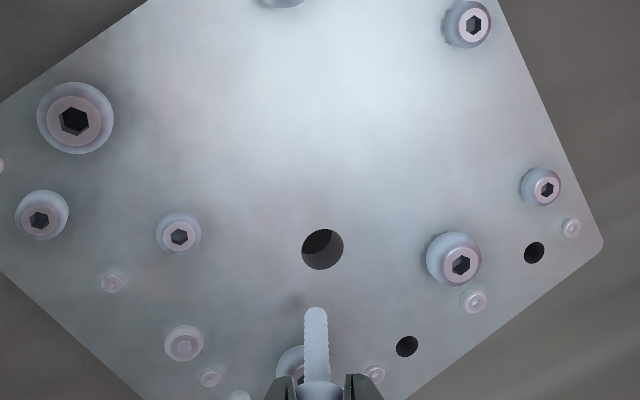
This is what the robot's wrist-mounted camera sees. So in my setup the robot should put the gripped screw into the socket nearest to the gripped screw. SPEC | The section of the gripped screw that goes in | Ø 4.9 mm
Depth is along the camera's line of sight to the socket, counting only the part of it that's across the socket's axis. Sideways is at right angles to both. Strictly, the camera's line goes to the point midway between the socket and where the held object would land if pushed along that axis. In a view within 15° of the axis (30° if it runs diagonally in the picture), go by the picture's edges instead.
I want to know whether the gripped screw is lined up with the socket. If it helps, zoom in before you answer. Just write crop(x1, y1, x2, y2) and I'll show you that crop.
crop(240, 150, 490, 400)
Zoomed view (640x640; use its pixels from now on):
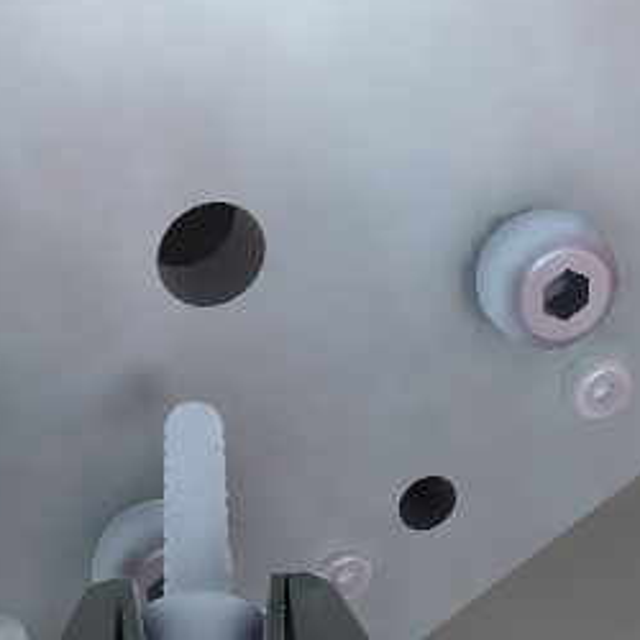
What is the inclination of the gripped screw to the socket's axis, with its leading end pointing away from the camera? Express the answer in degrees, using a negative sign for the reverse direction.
-2
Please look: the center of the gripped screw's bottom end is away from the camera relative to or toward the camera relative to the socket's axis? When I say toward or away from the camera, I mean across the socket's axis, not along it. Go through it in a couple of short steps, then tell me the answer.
Leading end at (193, 422), socket at (211, 255)
Gap along the axis ≈ 8.9 mm
Pushed straight in, it lands at (166, 372)
Its miss has a component of 74.2 px away from the camera
Scale that way ≈ 9.8 px/mm
Offset = 74.2 / 9.8 = 7.6 mm
So: Away
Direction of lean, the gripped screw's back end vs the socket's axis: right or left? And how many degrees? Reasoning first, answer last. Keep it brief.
Leading end at (193, 422)
20 mm back along its center line: (197, 608)
If it were straight, that would be at (270, 562)
The difference has a component of 87.8 px left
At about 14.18 px/mm, that's 87.8 / 14.18 = 6.2 mm
Its back end leans asin(6.2 / 20) = 18° that way, so its leading end points right
So: Left, 18 degrees
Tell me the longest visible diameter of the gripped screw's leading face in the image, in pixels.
59 px
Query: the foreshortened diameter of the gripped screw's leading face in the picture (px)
46 px
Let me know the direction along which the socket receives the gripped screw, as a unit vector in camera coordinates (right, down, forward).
[-0.28, -0.31, 0.91]
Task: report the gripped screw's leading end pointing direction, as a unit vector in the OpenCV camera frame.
[-0.02, -0.48, 0.88]
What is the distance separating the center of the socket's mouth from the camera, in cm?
12.5 cm
